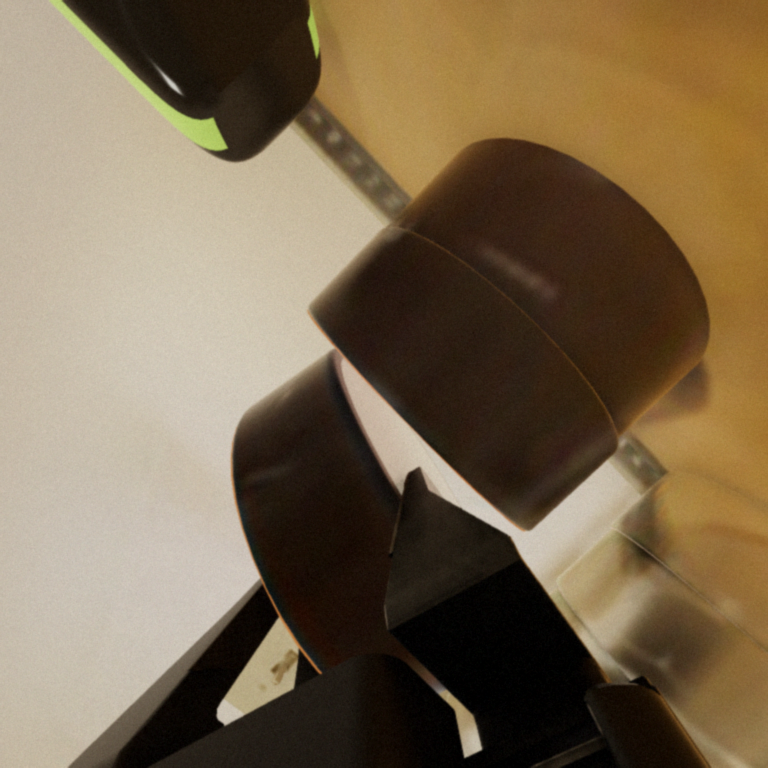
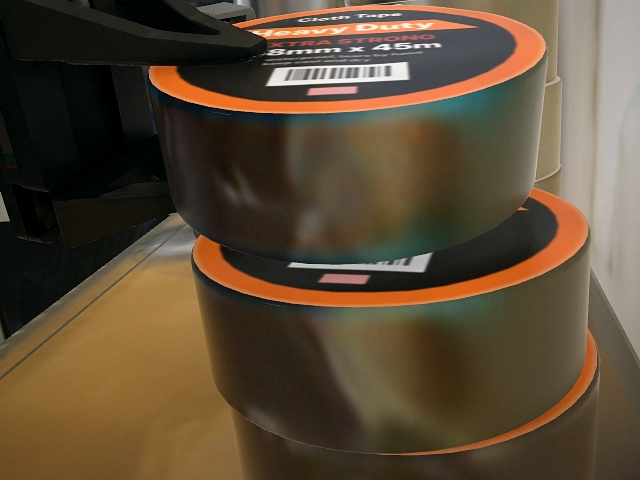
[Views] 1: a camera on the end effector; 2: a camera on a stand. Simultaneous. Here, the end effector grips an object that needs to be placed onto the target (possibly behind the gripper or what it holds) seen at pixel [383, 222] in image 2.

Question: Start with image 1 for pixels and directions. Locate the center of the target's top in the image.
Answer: [413, 412]
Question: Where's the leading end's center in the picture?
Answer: [423, 474]
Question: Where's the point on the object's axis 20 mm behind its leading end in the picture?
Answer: [385, 498]
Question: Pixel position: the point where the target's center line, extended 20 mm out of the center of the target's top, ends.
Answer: [382, 442]
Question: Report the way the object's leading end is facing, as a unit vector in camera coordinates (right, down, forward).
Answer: [0.82, -0.56, -0.10]
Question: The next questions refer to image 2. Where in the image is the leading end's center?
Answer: [349, 168]
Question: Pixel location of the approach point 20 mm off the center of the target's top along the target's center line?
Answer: [379, 166]
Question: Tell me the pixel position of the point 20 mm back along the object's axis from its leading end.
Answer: [346, 117]
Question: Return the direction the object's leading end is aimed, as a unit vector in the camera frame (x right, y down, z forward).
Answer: [0.08, 0.86, 0.51]
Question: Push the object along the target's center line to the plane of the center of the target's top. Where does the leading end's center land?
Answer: [352, 207]
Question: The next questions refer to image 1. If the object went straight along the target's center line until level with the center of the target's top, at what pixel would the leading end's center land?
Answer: [448, 450]
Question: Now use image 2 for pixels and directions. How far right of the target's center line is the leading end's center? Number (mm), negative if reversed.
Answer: -10.5
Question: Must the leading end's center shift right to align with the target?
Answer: Yes
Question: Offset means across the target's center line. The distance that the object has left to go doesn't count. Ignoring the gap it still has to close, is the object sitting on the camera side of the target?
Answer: No
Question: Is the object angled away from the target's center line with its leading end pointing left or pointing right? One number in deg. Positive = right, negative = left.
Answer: -2
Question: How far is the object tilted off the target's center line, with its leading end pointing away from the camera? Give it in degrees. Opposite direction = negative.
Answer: 11
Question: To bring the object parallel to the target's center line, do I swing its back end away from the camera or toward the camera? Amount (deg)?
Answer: 11° away
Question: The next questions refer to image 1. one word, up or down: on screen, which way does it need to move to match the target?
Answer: up
